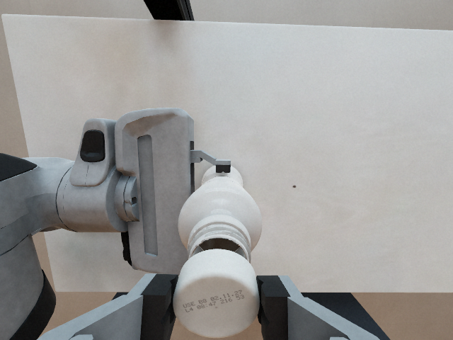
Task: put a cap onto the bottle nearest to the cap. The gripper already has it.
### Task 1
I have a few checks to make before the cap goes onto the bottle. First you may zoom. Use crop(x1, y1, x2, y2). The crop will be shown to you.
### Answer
crop(150, 200, 270, 320)
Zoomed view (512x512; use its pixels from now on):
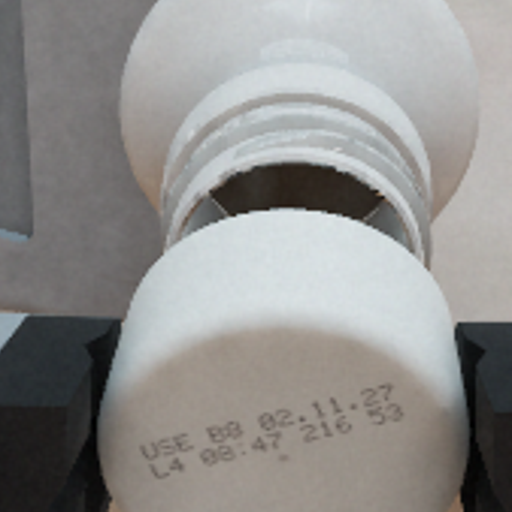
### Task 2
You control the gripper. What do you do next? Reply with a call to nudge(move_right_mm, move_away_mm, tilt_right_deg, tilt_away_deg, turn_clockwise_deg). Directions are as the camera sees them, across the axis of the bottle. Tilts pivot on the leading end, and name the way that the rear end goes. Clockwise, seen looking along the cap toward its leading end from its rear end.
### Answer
nudge(0.1, -4.2, 0, -5, 0)
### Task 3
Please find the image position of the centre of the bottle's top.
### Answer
(293, 271)
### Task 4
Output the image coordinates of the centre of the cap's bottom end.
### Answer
(289, 343)
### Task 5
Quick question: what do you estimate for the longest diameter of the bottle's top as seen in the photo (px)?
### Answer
263
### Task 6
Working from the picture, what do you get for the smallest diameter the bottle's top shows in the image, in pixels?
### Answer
230
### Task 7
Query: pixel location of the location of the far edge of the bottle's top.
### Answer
(288, 384)
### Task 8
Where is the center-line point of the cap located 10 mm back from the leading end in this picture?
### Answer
(284, 432)
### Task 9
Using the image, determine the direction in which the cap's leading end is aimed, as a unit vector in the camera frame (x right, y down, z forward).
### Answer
[0.00, -0.24, 0.97]
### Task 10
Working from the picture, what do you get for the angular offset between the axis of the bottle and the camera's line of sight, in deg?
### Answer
40
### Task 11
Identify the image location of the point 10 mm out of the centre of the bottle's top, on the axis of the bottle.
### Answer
(290, 338)
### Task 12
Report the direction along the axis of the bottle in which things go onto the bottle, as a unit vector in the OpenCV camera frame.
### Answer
[-0.01, -0.17, 0.99]
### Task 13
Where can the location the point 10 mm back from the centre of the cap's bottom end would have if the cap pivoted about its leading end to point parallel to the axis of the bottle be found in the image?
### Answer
(285, 426)
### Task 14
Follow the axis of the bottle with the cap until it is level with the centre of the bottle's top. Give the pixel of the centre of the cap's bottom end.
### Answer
(291, 300)
